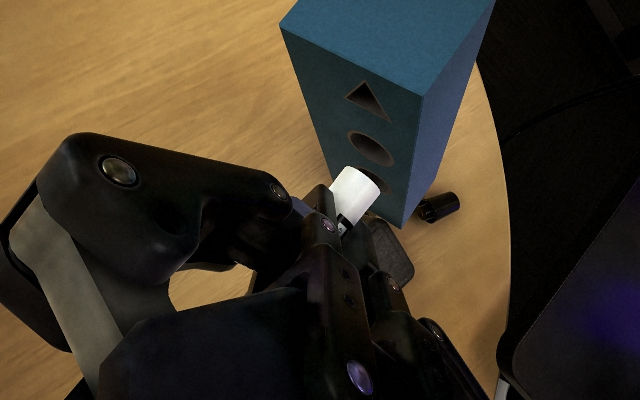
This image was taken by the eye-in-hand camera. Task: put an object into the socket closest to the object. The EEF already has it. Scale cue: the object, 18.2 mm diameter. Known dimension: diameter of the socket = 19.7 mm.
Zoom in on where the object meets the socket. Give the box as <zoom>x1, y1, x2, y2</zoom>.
<zoom>340, 100, 450, 210</zoom>
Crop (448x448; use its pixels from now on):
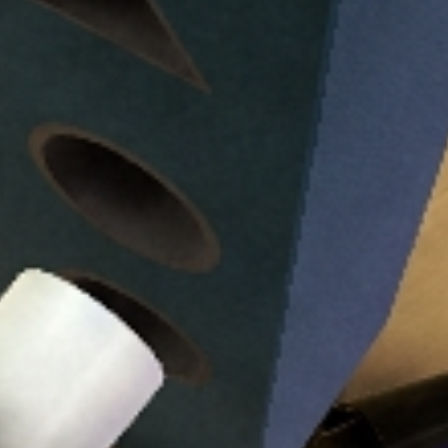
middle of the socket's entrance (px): (122, 199)
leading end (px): (93, 325)
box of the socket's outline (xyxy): [42, 134, 206, 261]
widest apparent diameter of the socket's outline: 196 px
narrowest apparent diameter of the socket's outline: 69 px
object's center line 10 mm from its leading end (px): (33, 400)
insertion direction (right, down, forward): [0.58, -0.80, 0.17]
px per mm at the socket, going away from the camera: 3.5
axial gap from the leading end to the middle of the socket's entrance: 11 mm
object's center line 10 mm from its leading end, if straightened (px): (38, 403)
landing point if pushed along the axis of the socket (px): (154, 239)

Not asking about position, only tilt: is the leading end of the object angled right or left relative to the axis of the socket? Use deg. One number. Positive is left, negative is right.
-3

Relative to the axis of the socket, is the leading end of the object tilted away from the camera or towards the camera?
towards

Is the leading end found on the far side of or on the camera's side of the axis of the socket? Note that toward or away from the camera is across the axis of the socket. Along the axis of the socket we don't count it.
far side

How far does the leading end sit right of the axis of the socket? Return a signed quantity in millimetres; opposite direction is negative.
5

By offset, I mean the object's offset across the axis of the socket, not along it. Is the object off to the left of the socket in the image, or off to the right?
It's off to the right.
